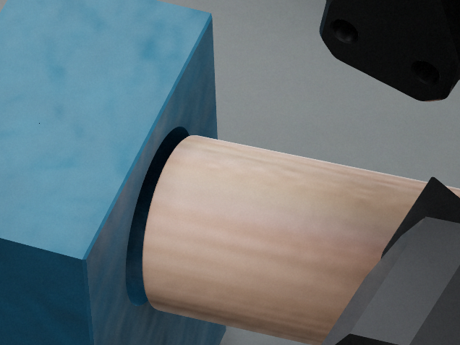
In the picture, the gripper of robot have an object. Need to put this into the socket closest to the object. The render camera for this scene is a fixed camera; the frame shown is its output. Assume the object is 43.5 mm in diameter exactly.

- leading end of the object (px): [176, 222]
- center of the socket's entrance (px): [159, 216]
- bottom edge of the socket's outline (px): [136, 306]
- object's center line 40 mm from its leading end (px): [331, 255]
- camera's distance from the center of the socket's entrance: 73.0 cm
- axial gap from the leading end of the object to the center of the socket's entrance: 0.0046 m
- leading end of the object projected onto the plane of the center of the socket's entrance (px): [159, 218]
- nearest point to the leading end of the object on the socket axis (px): [177, 220]
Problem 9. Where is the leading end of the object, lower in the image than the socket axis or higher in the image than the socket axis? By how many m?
lower, 0.0004 m
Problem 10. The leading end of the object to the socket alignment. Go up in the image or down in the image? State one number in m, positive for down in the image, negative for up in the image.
-0.0004
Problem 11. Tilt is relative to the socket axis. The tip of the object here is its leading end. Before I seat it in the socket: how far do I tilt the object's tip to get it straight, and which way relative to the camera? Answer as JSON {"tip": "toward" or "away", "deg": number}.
{"tip": "toward", "deg": 4}
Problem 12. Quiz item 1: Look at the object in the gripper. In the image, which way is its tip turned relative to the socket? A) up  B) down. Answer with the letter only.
B
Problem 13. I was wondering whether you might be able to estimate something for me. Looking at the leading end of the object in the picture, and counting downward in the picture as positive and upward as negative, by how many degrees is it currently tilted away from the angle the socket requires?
+2°
